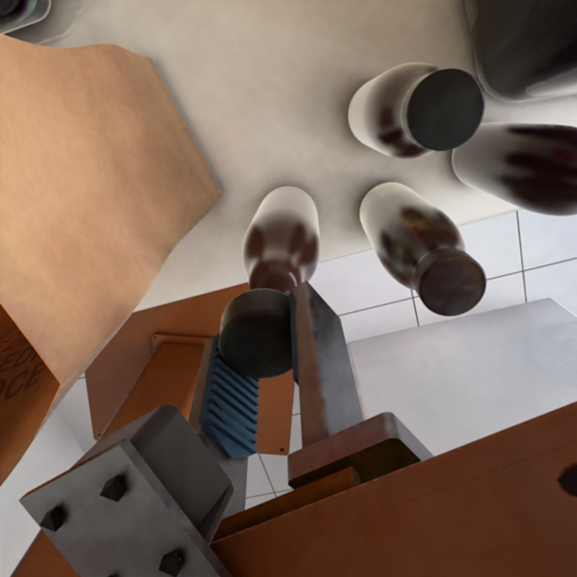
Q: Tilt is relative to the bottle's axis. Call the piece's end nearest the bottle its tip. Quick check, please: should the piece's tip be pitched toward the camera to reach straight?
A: No
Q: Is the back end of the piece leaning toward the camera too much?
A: No
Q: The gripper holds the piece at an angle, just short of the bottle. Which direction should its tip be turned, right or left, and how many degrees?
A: Right, 8.2 degrees
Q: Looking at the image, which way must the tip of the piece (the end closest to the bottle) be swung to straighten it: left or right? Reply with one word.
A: right
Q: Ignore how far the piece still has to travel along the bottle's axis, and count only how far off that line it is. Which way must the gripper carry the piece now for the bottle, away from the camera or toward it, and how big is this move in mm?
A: Away from the camera, 4.1 mm.
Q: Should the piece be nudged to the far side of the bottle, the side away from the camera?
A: Yes
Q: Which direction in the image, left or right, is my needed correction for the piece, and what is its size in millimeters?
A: Right, 2.0 mm
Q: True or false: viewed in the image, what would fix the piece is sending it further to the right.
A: True
